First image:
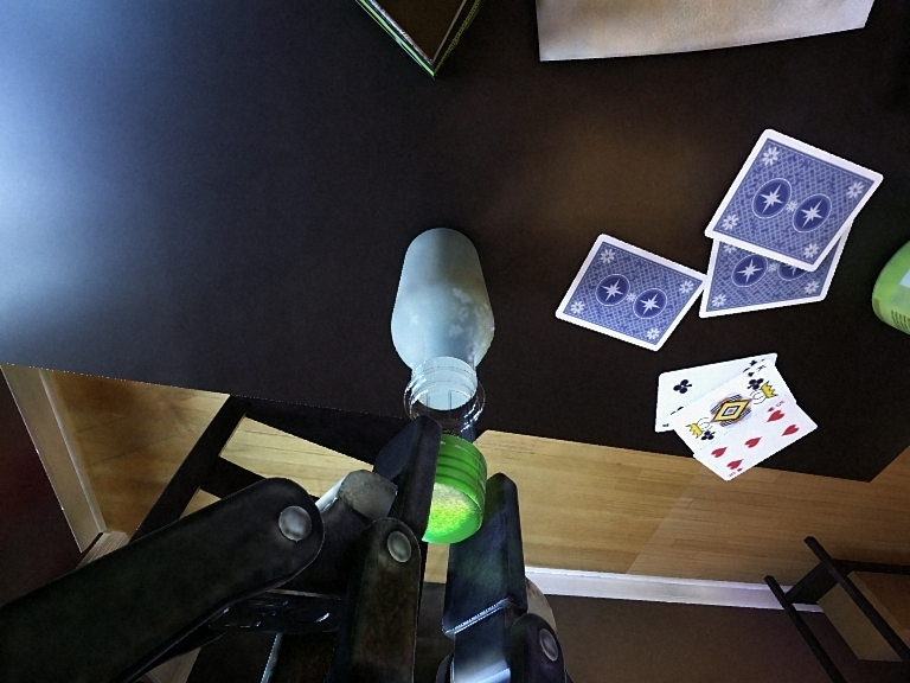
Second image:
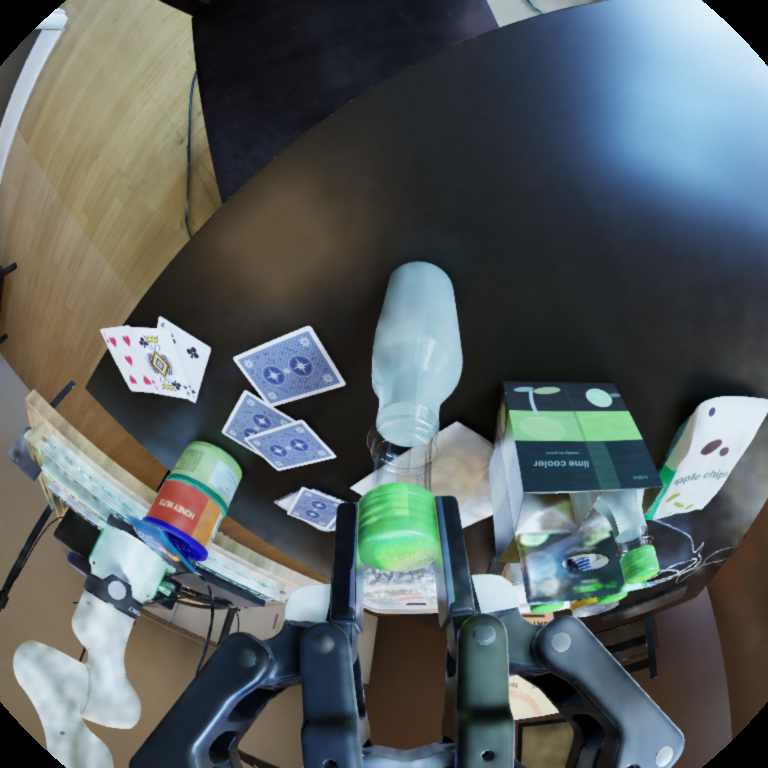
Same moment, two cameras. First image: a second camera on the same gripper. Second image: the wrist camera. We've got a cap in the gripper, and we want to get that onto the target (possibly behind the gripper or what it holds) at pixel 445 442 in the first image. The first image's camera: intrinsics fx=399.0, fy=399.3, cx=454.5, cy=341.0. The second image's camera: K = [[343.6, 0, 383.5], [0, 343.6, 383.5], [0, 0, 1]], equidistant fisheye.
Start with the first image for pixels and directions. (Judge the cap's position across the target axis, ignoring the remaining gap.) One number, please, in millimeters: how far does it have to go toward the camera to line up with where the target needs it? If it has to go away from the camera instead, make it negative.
+0.9 mm
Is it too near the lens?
No
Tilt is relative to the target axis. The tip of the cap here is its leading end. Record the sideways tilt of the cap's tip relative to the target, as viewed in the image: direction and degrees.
Right, 9°
